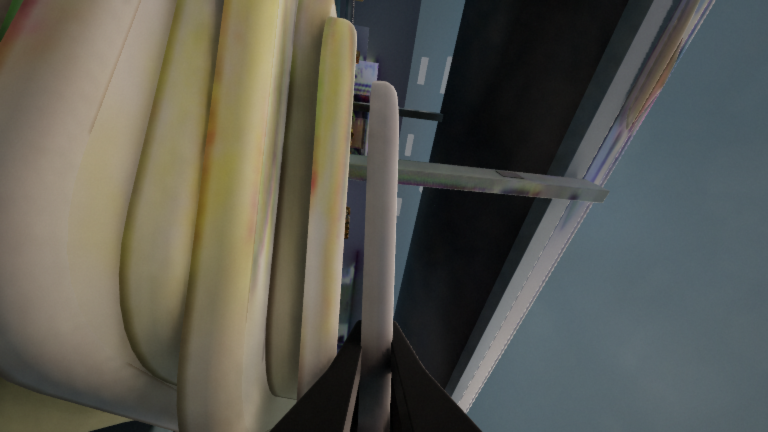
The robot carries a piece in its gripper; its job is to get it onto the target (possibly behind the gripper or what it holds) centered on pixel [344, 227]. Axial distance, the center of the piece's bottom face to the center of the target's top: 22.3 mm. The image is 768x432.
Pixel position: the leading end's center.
(370, 252)
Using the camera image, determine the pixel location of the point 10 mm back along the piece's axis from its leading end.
(383, 253)
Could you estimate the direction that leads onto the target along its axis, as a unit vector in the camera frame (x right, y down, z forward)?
[-0.99, -0.06, -0.16]
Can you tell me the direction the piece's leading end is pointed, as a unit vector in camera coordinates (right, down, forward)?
[-1.00, -0.03, -0.03]
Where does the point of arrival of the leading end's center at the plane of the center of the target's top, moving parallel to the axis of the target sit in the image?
(342, 251)
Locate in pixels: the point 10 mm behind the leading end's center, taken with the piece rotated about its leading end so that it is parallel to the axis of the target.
(383, 253)
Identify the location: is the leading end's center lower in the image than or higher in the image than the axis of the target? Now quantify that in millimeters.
Lower, 18.8 mm
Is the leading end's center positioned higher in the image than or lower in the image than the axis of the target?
Lower
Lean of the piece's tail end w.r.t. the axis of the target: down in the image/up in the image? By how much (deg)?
Up, 1°
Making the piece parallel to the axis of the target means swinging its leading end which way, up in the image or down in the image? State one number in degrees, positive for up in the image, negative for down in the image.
1
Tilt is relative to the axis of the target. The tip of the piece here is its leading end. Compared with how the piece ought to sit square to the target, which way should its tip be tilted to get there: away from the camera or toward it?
Toward it
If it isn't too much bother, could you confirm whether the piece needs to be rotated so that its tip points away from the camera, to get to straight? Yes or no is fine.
No
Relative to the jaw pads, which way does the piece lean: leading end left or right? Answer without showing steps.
Left
